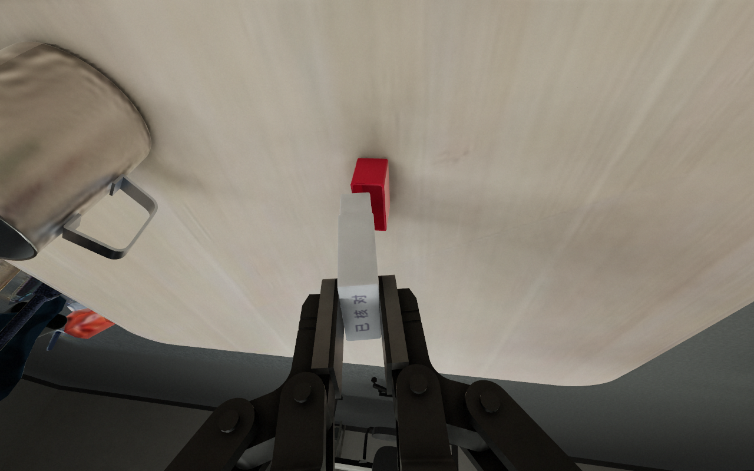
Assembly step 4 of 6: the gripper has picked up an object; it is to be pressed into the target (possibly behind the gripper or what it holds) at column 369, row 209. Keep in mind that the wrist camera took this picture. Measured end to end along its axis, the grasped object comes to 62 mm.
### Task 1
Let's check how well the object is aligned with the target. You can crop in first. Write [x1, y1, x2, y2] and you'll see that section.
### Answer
[240, 150, 480, 390]
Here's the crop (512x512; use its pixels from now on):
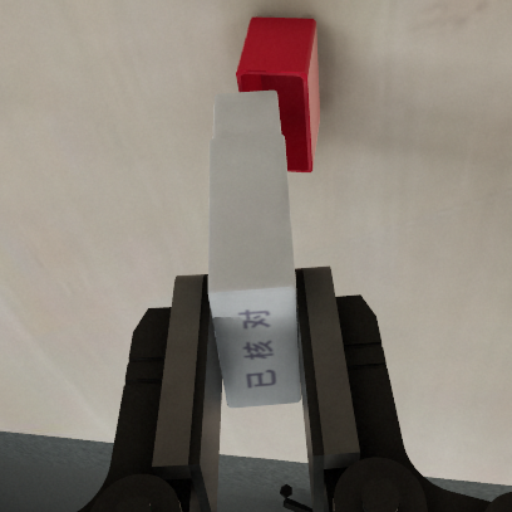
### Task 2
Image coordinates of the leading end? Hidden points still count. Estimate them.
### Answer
(251, 151)
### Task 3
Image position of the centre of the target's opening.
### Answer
(276, 125)
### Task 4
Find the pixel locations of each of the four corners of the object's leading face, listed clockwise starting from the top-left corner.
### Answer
(213, 94), (277, 89), (283, 201), (228, 205)
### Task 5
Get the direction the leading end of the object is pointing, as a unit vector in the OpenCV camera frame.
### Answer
[-0.07, -0.62, 0.78]
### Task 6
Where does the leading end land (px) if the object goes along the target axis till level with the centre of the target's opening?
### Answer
(257, 123)
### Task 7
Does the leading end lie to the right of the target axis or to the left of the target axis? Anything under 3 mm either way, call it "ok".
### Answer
Left
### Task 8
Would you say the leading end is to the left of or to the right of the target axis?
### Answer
Left
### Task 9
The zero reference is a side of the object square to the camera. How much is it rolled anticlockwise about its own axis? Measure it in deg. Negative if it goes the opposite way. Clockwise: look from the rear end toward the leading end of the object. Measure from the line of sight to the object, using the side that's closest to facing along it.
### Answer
3
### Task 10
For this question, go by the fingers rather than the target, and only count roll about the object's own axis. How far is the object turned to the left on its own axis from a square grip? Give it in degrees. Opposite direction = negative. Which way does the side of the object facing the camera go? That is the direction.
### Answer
0
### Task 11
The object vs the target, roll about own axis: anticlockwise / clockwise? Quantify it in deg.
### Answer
Clockwise, 1°
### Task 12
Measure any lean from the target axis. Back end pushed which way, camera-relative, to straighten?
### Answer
Away from the camera.
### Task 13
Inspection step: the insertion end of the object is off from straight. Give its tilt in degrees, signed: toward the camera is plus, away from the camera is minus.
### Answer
-14°
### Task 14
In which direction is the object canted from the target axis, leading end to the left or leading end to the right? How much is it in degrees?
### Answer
Left, 9°
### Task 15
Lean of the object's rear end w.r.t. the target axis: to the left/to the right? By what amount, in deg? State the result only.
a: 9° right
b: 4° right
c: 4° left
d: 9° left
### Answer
a
